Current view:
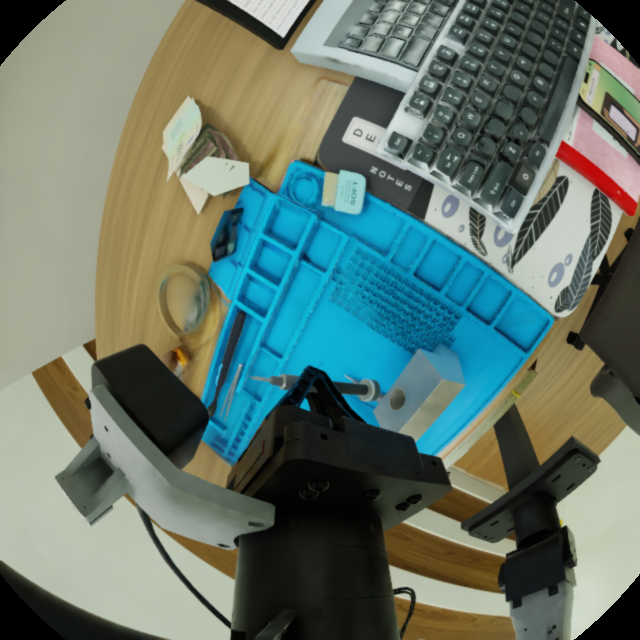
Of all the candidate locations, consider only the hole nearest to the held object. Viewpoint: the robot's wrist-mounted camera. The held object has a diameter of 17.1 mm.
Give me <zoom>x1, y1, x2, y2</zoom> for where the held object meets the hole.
<zoom>310, 320, 440, 450</zoom>
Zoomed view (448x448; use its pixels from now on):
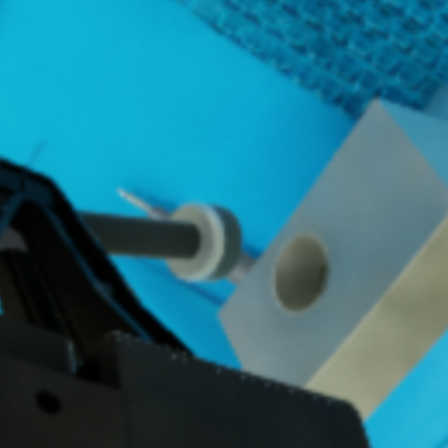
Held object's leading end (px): [216, 243]
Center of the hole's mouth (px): [299, 273]
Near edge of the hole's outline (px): [325, 278]
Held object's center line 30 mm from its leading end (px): [112, 234]
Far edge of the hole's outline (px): [275, 268]
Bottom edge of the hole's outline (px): [291, 310]
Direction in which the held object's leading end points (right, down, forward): [0.81, 0.22, 0.55]
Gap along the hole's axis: 29 mm
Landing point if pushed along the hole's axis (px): [312, 262]
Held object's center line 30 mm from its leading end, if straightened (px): [100, 218]
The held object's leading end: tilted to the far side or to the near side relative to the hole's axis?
Far side
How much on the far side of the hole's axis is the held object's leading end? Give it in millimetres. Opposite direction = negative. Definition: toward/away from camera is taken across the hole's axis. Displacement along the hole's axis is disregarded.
-4
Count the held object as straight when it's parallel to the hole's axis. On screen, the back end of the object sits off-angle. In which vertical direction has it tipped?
Down
